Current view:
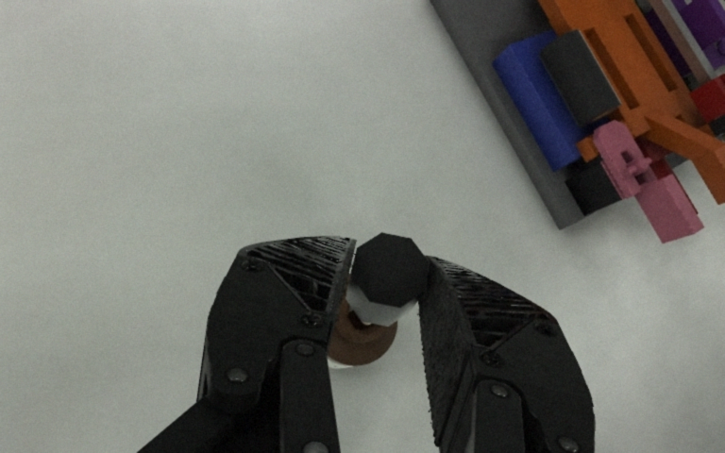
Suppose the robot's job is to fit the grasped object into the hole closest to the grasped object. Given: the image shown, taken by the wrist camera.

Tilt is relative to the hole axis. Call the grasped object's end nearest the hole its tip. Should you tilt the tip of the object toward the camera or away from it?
toward
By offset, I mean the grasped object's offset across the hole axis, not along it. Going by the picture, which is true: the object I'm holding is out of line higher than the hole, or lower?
lower
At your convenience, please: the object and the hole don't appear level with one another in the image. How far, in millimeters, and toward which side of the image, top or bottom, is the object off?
Toward the bottom, 2.6 mm
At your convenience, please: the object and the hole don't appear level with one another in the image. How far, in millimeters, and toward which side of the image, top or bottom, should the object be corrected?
Toward the top, 2.6 mm
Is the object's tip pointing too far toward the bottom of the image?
Yes
